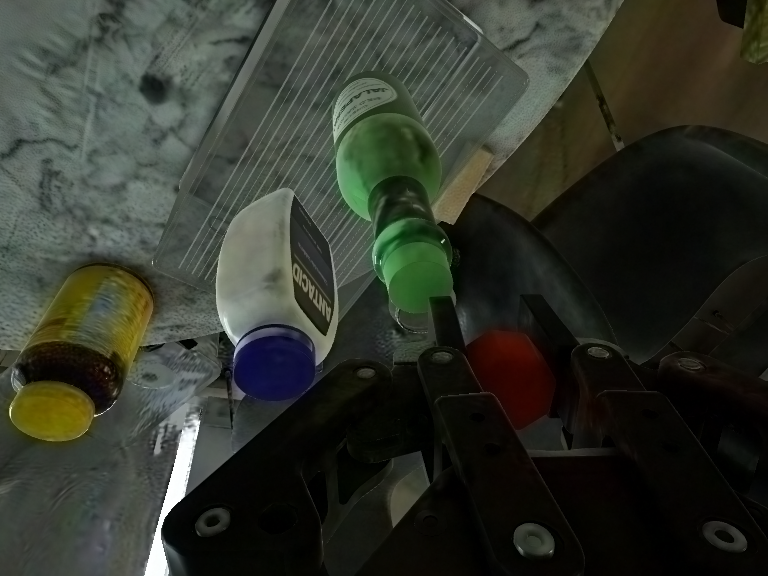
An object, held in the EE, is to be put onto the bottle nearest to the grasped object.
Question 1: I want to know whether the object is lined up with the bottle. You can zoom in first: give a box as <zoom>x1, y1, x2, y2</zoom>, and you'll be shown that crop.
<zoom>350, 210, 630, 490</zoom>
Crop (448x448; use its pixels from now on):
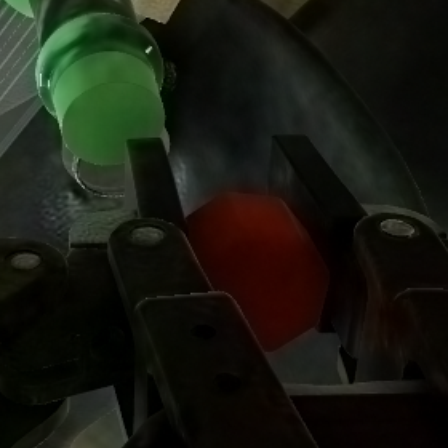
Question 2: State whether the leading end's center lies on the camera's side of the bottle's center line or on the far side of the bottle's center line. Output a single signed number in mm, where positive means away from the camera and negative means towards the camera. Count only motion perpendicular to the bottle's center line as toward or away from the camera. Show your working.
Leading end at (239, 252), bottle at (113, 125)
Gap along the axis ≈ 37.3 mm
Pushed straight on, it lands at (188, 124)
Its miss has a component of 22.9 px away from the camera
Scale that way ≈ 3.73 px/mm
Offset = 22.9 / 3.73 = 6.1 mm
Answer: +6.1
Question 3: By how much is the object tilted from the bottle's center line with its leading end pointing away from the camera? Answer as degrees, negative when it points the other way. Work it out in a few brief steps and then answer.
If it were straight, the object would be seen about 49° from end-on
It's seen about 34° from end-on
Its tail end leans 49 - 34 = 15° towards the camera, so its leading end points away from the camera
Answer: +15
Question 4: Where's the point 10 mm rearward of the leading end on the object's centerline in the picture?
(253, 285)
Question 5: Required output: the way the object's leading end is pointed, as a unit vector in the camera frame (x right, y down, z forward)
[-0.01, -0.39, 0.92]
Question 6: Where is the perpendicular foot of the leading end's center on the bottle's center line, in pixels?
(149, 255)
